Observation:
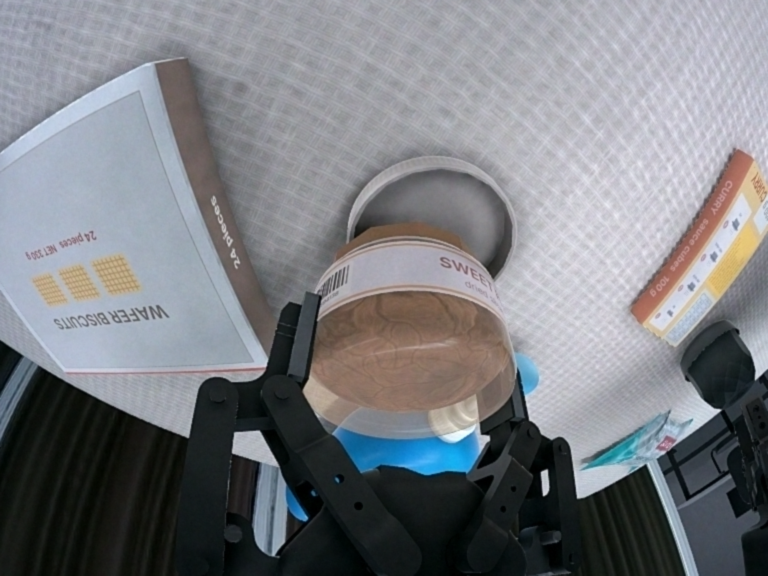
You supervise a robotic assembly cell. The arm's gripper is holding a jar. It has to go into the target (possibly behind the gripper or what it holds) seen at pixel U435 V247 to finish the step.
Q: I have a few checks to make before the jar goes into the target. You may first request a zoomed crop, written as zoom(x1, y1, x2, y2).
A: zoom(280, 100, 650, 470)
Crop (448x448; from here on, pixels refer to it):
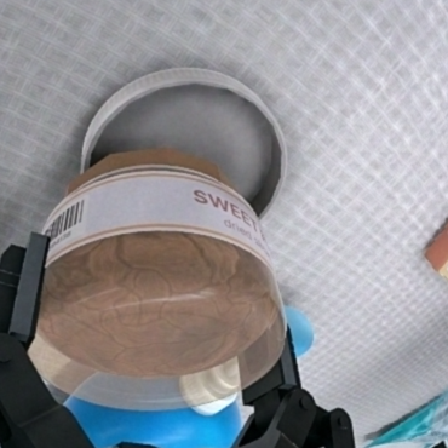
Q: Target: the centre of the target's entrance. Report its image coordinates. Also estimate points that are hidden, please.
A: (187, 178)
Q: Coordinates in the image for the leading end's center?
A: (151, 226)
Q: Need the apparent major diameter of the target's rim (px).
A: 196 px
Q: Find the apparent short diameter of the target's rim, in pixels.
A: 165 px
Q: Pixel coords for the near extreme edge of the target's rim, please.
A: (169, 86)
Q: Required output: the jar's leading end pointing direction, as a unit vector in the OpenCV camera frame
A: [0.01, -0.69, 0.72]
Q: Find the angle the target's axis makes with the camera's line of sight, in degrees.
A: 34°
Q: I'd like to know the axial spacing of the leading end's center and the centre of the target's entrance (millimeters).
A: 5.6 mm
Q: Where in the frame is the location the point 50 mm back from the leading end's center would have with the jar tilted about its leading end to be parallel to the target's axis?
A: (165, 324)
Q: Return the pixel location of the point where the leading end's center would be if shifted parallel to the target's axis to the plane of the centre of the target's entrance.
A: (149, 218)
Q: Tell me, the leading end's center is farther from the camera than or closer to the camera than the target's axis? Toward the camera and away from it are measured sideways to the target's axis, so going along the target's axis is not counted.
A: Farther
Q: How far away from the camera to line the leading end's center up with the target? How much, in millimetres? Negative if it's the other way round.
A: -15.2
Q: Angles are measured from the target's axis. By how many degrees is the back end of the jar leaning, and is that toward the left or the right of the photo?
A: 4°, toward the left.
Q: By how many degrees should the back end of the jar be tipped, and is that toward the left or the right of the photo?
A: 4°, toward the right.
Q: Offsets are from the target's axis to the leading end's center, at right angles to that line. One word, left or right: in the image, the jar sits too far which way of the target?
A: left
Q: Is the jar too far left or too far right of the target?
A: left
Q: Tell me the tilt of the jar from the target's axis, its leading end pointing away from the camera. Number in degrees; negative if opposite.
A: -5
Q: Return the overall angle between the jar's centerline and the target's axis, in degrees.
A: 6°
